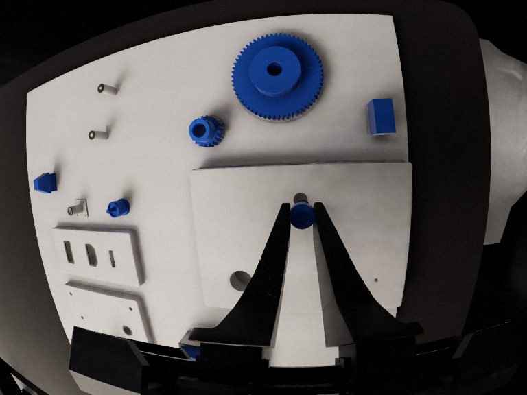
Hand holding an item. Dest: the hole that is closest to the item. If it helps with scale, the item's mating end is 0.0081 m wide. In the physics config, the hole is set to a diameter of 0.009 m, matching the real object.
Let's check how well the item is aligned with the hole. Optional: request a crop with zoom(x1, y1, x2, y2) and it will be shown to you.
zoom(230, 140, 330, 240)
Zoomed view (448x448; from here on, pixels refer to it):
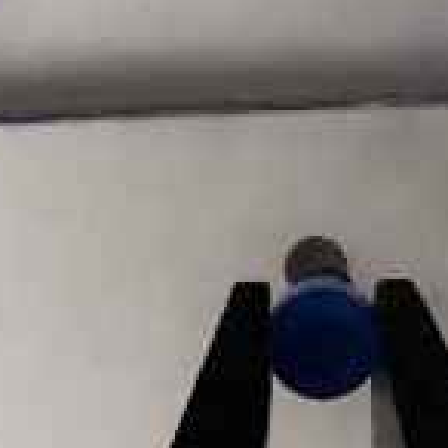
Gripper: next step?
Shift the item 1.7 mm left and 1.9 mm toward the top of the picture. Then guide it straight in.
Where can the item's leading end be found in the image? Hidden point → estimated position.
[326, 297]
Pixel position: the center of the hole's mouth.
[316, 267]
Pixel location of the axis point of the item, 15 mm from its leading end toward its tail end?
[324, 321]
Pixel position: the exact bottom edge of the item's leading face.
[326, 328]
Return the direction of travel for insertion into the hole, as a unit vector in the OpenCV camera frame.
[0.16, -0.15, 0.98]
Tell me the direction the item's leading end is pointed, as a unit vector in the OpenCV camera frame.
[0.16, -0.16, 0.97]
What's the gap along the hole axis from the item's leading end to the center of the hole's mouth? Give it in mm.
Can't tell exactly from nearly end-on: probably 0 to 17 mm. A look from the side would settle it.
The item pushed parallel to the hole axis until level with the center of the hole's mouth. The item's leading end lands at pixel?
[328, 280]
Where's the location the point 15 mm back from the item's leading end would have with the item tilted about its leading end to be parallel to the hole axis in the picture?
[324, 320]
